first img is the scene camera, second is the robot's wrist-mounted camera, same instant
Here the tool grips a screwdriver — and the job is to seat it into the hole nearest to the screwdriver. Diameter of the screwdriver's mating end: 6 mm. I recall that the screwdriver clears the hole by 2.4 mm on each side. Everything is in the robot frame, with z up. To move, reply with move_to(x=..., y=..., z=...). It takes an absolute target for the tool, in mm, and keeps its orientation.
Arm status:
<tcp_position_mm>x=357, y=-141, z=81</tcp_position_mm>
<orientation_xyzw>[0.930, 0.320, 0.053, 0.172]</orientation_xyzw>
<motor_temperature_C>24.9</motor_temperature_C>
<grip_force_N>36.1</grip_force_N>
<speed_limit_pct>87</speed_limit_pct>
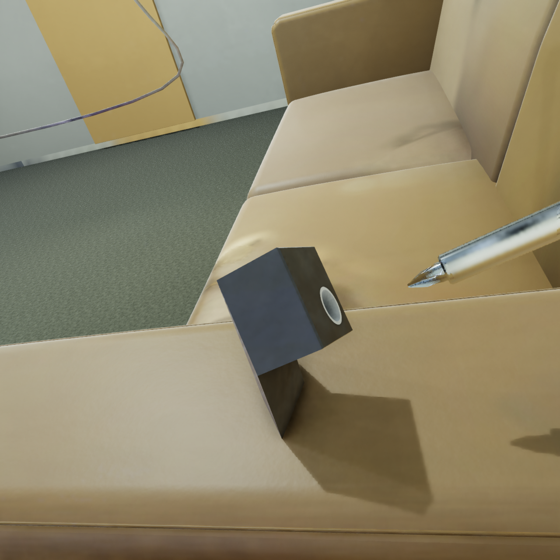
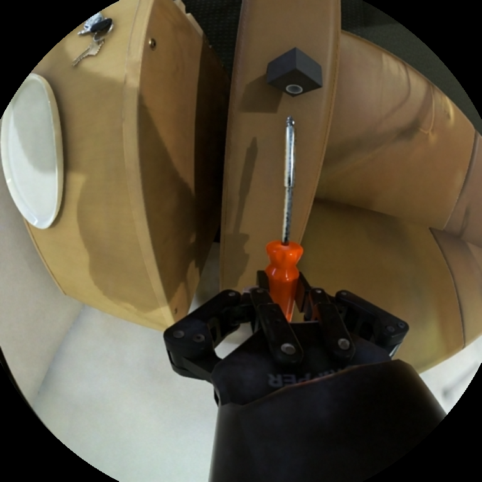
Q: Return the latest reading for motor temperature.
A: 24.9 C
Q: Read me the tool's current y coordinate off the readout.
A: -141 mm
